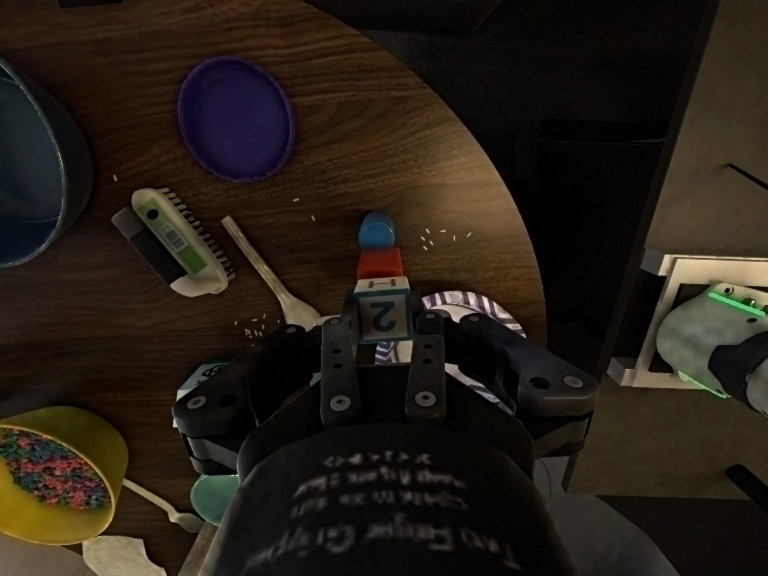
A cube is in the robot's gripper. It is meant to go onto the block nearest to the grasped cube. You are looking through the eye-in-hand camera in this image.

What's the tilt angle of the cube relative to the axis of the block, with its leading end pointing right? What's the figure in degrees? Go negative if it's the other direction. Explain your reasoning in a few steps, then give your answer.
Leading end at x=384, y=300
30 mm back along its center line: x=384, y=316
If it were straight, that would be at x=383, y=321
The difference has a component of 0.1 px left
At about 1.82 px/mm, that's 0.1 / 1.82 = 0.1 mm
Its back end leans asin(0.1 / 30) = 0° that way
Final answer: 0
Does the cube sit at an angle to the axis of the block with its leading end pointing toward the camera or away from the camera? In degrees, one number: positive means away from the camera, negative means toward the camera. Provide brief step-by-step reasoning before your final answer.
If it were straight, the cube would be seen about 23° from end-on
It's seen about 17° from end-on
Its back end leans 23 - 17 = 6° toward the camera, so its leading end points away from the camera
Final answer: +6
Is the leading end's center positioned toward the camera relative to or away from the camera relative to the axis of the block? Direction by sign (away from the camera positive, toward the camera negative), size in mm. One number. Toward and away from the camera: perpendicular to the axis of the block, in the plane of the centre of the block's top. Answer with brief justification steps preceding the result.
Leading end at x=384, y=300, block at x=380, y=291
Gap along the axis ≈ 9.1 mm
Pushed straight on, it lands at x=384, y=295
Its miss has a component of 3.8 px away from the camera
Scale that way ≈ 1.42 px/mm
Offset = 3.8 / 1.42 = 2.7 mm
Final answer: +2.7
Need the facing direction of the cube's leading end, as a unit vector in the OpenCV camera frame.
[0.00, -0.26, 0.97]
